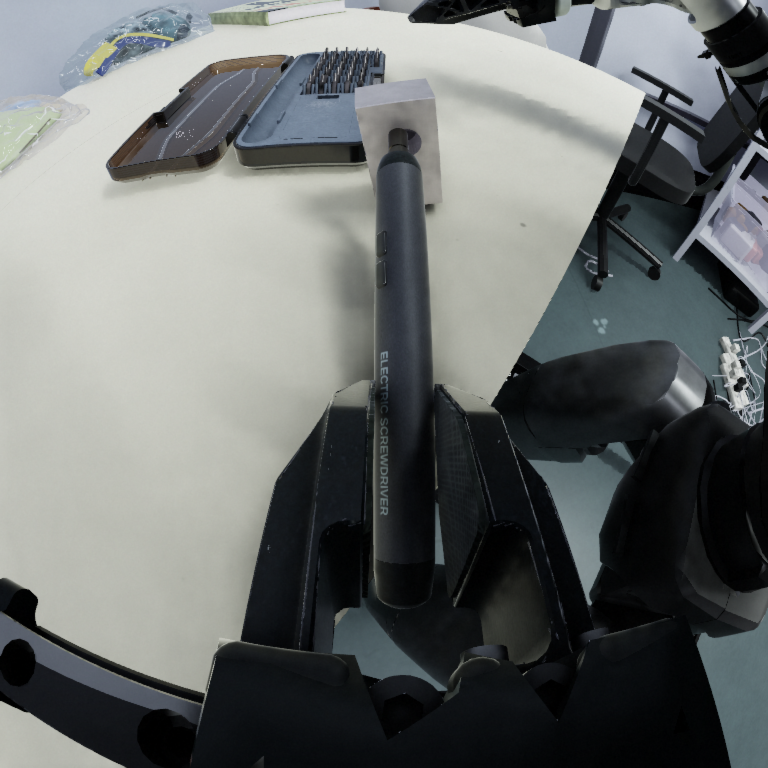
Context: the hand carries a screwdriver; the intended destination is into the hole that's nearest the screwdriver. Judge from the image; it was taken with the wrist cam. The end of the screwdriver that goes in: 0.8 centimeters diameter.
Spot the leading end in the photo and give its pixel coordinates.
x=397, y=134
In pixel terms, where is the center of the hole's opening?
x=404, y=143
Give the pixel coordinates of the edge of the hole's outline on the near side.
x=401, y=129
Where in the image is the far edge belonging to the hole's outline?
x=407, y=157
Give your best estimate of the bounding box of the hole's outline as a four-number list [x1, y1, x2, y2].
[387, 128, 421, 157]
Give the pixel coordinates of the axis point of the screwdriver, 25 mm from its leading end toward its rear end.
x=399, y=178
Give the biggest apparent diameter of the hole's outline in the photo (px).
34 px
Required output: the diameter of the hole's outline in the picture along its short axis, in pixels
28 px
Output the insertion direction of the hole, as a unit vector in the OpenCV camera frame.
[-0.06, -0.90, 0.44]
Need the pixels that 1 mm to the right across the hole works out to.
2.5
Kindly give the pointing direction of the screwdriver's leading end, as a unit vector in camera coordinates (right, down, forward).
[0.00, -0.98, 0.21]
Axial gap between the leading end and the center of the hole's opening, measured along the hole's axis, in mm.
1.8 mm
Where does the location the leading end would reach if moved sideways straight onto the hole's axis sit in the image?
x=405, y=145
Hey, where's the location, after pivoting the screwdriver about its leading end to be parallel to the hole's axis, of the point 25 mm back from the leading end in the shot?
x=404, y=165
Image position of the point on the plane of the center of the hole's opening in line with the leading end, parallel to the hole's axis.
x=397, y=132
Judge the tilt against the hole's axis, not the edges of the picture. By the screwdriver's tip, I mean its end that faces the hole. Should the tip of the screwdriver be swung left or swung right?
It should be swung left.
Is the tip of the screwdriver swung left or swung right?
It's swung right.
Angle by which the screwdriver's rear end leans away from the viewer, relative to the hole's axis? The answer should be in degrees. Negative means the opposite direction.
13
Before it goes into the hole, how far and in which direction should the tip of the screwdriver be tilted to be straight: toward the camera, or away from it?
13° away from the camera
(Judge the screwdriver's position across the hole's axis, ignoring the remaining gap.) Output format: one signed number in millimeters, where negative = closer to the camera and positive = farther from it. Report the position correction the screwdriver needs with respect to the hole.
5.7
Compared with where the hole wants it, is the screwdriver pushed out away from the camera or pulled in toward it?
Pulled in
